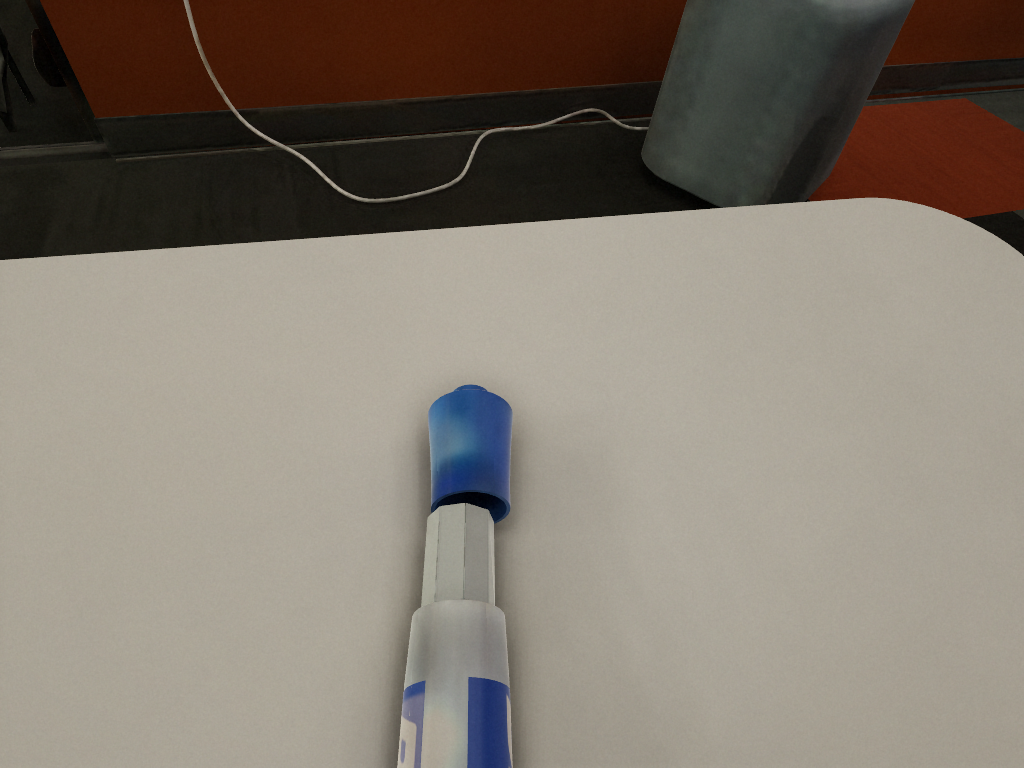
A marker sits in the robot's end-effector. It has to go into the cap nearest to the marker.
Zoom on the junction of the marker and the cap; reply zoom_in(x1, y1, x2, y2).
zoom_in(320, 428, 660, 768)
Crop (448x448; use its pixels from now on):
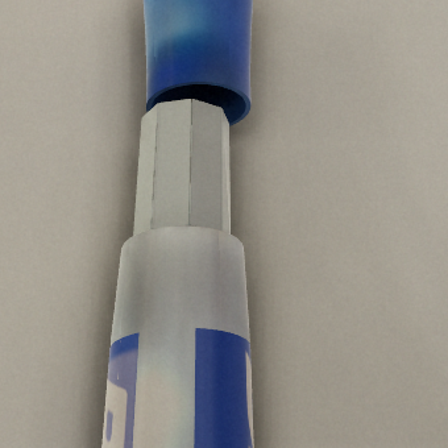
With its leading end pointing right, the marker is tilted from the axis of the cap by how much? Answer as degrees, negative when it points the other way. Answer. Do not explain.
0.7
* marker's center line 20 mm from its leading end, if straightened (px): [184, 260]
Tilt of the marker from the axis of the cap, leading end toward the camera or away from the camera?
away
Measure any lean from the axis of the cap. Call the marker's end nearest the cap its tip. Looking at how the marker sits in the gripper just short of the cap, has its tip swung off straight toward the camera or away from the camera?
Its tip has swung 2.2° away from the camera.
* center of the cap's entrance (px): [198, 107]
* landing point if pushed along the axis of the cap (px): [185, 106]
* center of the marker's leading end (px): [185, 121]
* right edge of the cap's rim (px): [246, 107]
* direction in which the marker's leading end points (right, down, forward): [-0.04, -0.74, 0.67]
